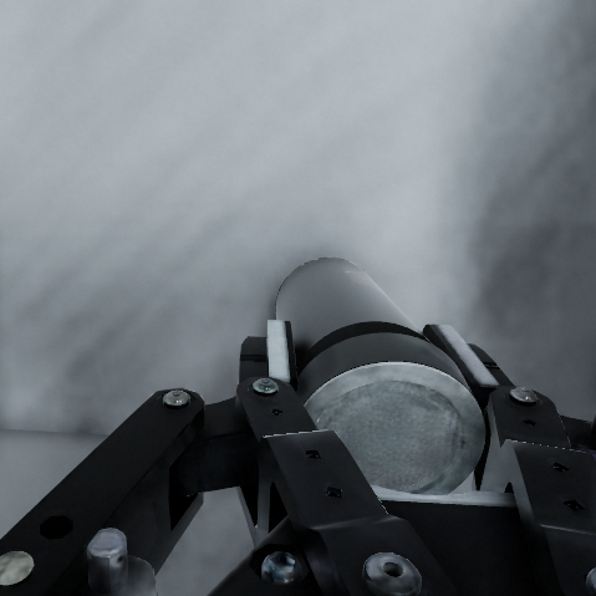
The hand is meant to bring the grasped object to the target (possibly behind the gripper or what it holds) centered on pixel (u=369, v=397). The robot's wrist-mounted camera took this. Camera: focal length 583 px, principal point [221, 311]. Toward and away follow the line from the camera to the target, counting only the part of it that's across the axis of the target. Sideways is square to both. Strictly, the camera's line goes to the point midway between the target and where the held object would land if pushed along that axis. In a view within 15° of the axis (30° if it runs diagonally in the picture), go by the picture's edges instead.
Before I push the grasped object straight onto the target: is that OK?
Not yet. Swing the grasped object's rear end 6 degrees to the right and 10 degrees nearer to the camera, pivoting on its leading end. Shift the grasped object 2 mm further from the camera. Then slide it straight on.
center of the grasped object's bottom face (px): [376, 408]
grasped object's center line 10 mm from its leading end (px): [383, 436]
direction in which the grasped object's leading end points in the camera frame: [0.07, -0.44, 0.89]
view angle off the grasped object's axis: 37 degrees
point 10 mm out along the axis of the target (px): [377, 415]
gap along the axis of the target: 11 mm
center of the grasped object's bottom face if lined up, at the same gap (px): [378, 416]
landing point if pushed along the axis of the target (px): [367, 390]
